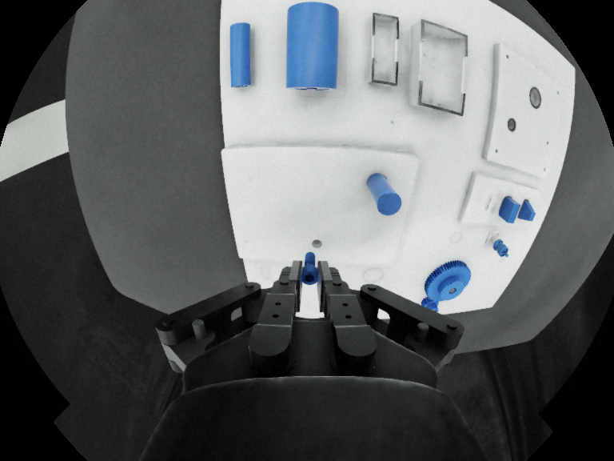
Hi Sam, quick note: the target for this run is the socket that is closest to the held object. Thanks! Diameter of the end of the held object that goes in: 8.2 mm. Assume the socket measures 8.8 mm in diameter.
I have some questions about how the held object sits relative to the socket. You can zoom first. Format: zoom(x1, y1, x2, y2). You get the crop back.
zoom(270, 220, 370, 320)
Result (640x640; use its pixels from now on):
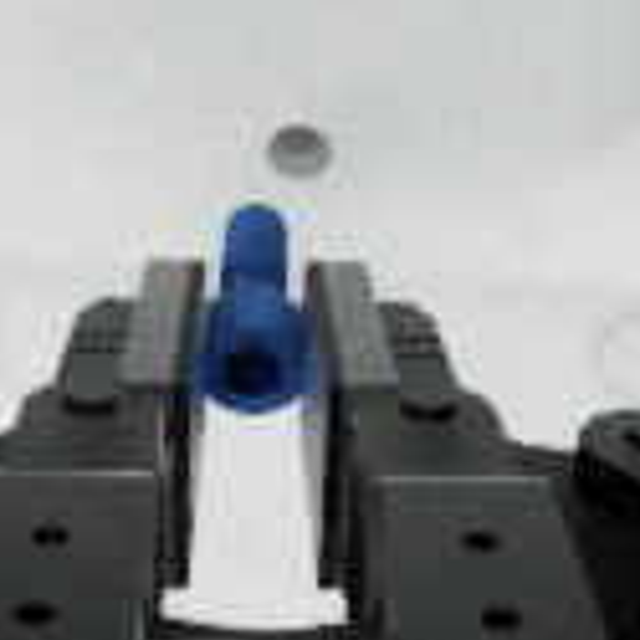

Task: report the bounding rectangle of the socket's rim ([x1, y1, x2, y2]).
[267, 126, 332, 179]

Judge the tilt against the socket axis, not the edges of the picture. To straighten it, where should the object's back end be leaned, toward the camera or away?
It should be leaned away from the camera.

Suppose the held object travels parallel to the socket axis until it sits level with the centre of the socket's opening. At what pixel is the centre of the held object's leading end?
(262, 152)

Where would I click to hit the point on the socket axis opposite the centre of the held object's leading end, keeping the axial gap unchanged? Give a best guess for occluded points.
(296, 232)

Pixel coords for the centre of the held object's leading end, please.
(256, 230)

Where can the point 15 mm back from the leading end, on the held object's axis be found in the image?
(253, 300)

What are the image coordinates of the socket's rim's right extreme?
(332, 155)

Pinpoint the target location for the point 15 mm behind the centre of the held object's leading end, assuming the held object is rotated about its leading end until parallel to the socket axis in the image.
(249, 310)

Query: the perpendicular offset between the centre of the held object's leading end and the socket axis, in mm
5.2
